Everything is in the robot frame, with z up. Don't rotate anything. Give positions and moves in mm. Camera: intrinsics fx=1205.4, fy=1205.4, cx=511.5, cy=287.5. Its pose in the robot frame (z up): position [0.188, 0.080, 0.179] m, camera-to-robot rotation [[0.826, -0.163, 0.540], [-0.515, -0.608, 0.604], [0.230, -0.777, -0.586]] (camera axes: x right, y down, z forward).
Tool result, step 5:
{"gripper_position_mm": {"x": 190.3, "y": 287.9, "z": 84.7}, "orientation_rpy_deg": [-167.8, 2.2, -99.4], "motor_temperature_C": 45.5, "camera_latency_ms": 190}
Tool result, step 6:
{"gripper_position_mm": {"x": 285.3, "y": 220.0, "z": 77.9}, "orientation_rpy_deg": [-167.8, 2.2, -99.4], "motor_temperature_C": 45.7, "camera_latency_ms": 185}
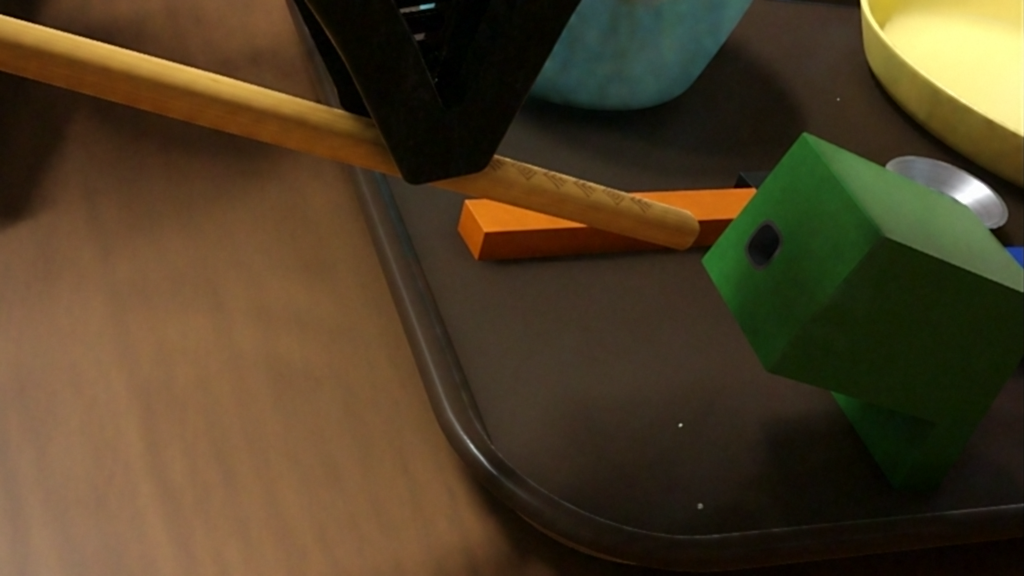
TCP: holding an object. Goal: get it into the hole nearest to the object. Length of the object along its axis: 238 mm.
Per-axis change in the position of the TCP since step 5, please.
{"x": 95.0, "y": -67.9, "z": -6.8}
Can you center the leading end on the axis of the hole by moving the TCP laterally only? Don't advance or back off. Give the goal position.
{"x": 286.2, "y": 219.8, "z": 80.6}
